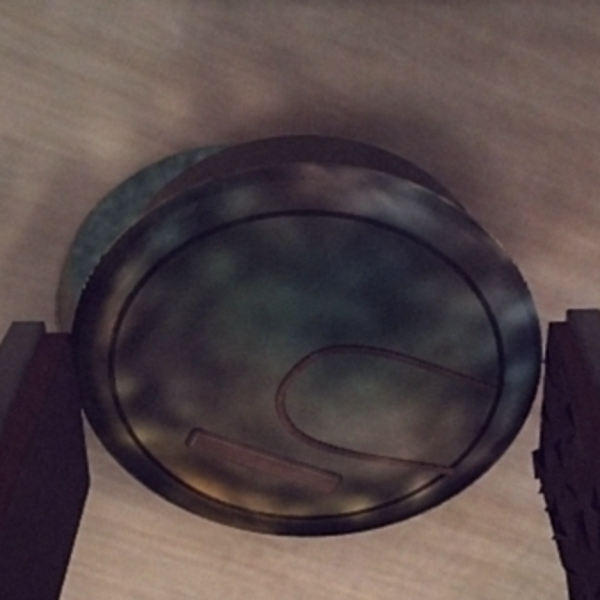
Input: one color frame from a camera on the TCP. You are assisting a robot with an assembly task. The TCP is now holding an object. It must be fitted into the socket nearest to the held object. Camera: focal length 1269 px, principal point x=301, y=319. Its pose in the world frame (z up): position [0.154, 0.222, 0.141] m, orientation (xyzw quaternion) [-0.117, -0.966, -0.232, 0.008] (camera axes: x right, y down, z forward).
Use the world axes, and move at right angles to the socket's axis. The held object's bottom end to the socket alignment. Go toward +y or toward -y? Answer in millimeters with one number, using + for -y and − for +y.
-5.9
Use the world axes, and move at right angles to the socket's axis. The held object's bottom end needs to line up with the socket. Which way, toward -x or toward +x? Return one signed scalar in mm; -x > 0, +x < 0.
-8.7
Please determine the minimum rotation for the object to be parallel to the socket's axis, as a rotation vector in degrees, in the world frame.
[9, -6, 0]
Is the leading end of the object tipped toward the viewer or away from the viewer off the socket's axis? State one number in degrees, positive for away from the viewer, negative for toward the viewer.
-9
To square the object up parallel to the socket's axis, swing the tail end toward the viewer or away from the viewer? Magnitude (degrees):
toward, 9°
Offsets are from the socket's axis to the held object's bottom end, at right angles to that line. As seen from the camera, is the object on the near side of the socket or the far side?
near
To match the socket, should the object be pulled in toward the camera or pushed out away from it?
Pushed out
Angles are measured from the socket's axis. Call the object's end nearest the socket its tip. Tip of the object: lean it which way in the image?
Left
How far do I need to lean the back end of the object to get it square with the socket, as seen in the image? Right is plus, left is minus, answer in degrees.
5°
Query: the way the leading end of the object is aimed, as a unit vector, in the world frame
[-0.11, -0.15, -0.98]
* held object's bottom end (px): x=304, y=299
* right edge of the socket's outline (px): x=420, y=297
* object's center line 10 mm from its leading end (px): x=303, y=354
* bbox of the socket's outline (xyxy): [59, 145, 419, 468]
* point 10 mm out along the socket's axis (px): x=242, y=354
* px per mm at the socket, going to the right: 8.1
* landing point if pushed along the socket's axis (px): x=297, y=258
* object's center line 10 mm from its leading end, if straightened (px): x=311, y=340
